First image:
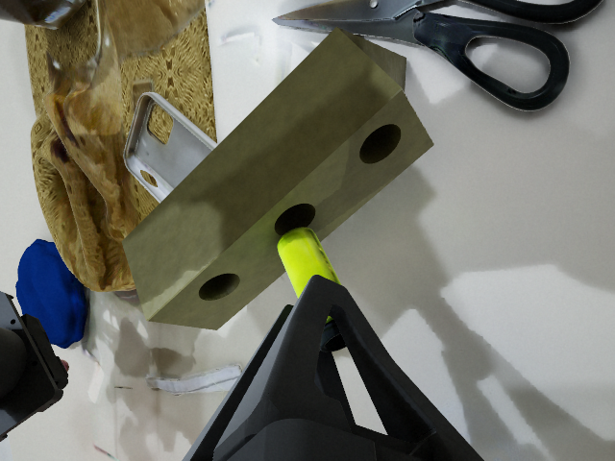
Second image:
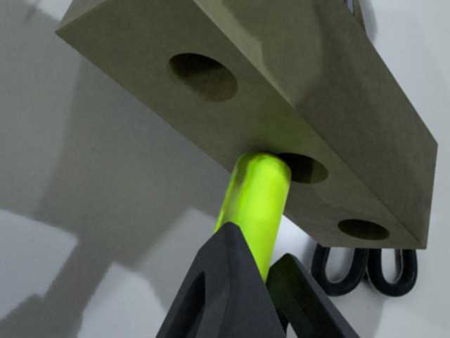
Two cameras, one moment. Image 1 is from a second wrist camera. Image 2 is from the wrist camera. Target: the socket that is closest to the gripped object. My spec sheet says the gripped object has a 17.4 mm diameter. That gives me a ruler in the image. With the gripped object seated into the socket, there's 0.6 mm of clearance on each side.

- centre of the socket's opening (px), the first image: (295, 220)
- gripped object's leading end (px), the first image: (295, 239)
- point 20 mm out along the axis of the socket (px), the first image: (318, 256)
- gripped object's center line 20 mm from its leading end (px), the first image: (313, 277)
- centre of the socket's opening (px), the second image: (297, 168)
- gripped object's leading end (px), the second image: (264, 166)
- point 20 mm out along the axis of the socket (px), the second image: (282, 229)
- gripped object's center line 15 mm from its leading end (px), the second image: (252, 208)
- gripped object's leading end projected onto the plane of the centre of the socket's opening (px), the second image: (266, 160)
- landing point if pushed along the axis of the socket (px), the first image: (292, 235)
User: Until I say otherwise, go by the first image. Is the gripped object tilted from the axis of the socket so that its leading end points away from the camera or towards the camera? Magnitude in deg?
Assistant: 2° away
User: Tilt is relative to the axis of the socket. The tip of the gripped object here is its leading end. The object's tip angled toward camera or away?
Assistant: away
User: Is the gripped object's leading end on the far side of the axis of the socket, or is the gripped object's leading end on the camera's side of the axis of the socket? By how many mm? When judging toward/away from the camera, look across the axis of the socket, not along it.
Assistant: 9.0 mm to the far side
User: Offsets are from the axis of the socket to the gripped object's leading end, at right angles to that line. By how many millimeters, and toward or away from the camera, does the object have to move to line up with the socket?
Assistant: 9.0 mm toward the camera.
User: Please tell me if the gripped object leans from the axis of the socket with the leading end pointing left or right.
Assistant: right
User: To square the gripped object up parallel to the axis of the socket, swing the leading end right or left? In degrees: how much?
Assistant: 5° left
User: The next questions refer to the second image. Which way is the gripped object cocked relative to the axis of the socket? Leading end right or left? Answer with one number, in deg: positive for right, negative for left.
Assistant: 0
